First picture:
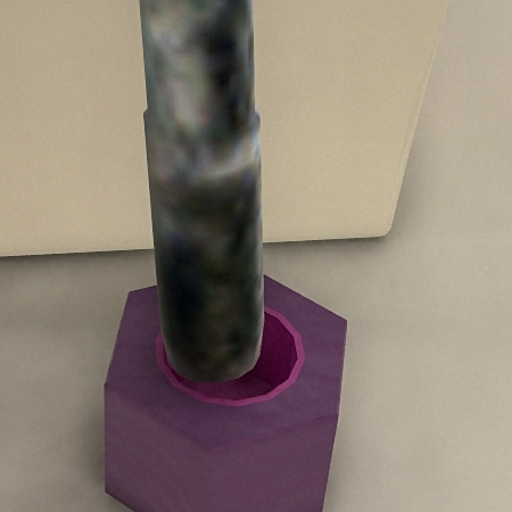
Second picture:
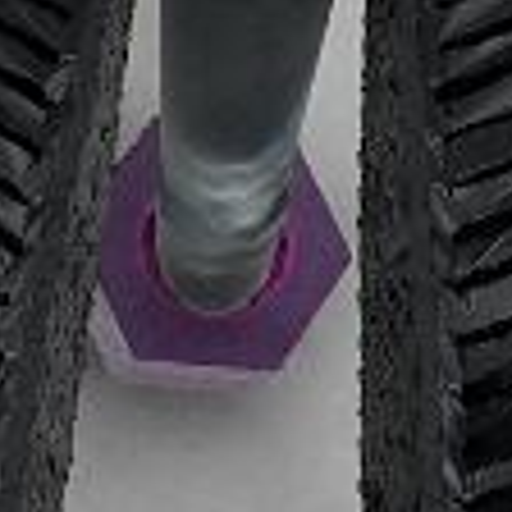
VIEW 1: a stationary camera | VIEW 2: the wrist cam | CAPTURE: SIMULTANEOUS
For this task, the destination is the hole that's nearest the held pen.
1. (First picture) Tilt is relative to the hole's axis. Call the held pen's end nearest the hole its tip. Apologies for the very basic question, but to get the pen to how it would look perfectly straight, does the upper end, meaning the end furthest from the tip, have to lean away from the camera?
No

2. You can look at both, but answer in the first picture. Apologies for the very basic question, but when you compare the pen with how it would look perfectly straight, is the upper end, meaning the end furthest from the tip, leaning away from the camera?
Yes

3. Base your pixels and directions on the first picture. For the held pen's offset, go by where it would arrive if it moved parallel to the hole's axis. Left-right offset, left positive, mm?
2.4 mm

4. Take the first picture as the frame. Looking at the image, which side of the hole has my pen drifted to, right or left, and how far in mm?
Left, 2.4 mm

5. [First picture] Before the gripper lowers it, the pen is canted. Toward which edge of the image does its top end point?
Left

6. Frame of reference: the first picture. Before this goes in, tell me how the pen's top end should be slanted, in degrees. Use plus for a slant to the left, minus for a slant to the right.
-5°

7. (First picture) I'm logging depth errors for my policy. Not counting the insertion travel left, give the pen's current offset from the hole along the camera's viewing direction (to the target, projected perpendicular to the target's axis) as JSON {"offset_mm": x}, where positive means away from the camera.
{"offset_mm": -3.3}
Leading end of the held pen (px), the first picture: [213, 358]
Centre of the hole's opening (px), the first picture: [230, 349]
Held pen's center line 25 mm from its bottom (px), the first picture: [207, 223]
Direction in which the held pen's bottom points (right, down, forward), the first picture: [0.00, 0.78, 0.62]
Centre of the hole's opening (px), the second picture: [215, 241]
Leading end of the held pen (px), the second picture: [213, 267]
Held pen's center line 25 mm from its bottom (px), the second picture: [219, 217]
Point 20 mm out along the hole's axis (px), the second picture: [241, 209]
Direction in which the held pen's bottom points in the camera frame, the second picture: [-0.14, 0.34, 0.93]
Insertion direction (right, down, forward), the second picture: [-0.28, 0.29, 0.92]
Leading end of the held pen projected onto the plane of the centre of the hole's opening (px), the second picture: [212, 269]
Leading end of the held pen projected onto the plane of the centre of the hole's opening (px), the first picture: [213, 363]
